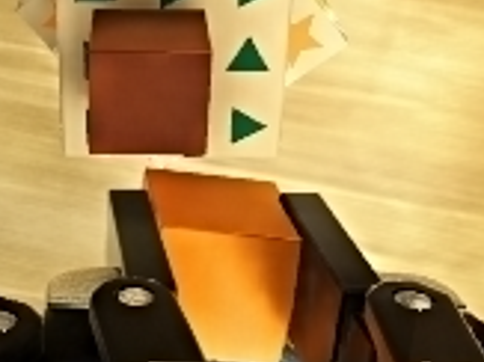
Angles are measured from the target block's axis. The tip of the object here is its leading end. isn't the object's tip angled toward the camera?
no
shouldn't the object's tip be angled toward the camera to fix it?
yes
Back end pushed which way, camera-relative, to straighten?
Away from the camera.
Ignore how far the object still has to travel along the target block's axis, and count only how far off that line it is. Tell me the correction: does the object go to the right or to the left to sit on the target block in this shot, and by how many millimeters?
To the left, 8 millimeters
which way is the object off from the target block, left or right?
right
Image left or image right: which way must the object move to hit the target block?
Image left
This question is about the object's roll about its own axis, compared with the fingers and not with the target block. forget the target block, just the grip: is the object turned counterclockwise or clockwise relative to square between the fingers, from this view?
clockwise
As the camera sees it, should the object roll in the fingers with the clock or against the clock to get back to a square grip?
against the clock
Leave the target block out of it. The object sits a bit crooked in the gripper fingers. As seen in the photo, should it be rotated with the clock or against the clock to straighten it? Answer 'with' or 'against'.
against
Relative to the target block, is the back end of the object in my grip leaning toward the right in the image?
Yes
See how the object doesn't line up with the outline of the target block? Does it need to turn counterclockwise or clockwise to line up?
counterclockwise
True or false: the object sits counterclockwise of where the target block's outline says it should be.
False.
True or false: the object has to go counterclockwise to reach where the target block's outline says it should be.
True.
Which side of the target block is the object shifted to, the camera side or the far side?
The far side, 16 mm.
